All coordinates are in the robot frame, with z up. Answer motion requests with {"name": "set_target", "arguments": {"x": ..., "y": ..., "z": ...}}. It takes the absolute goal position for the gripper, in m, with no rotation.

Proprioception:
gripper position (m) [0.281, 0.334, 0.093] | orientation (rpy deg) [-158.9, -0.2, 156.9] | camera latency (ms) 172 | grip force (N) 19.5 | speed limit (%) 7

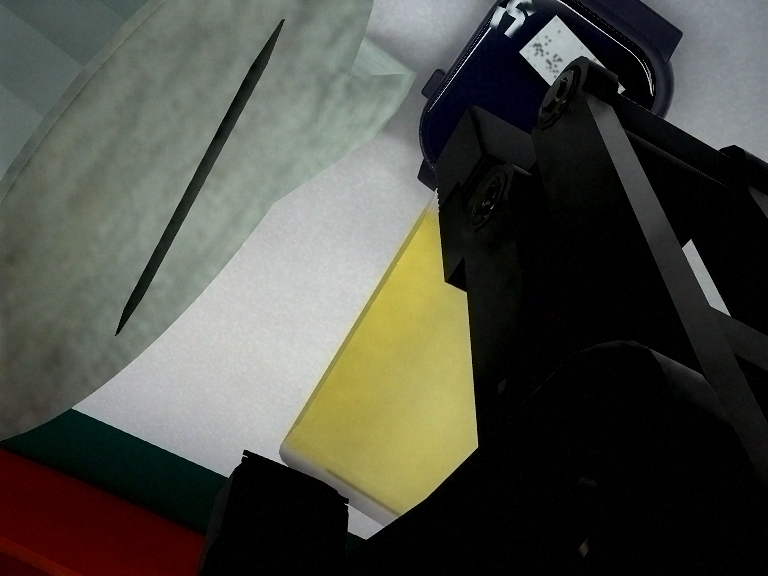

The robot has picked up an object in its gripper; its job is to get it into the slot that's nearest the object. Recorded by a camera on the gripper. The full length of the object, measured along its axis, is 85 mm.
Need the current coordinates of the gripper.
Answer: [0.281, 0.334, 0.093]

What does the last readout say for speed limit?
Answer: 7%
